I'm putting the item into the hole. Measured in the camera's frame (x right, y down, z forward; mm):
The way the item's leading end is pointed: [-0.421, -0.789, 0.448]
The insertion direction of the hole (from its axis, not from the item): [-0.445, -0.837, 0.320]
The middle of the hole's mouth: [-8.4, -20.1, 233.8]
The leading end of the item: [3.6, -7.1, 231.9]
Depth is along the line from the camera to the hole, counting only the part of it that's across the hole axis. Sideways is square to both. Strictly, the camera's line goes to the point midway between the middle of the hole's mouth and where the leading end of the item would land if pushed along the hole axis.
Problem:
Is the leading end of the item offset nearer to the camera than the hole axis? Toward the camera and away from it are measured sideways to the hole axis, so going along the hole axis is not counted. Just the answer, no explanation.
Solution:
no

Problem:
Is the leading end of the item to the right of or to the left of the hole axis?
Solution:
right

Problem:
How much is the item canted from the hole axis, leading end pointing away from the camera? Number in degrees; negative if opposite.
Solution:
7.9
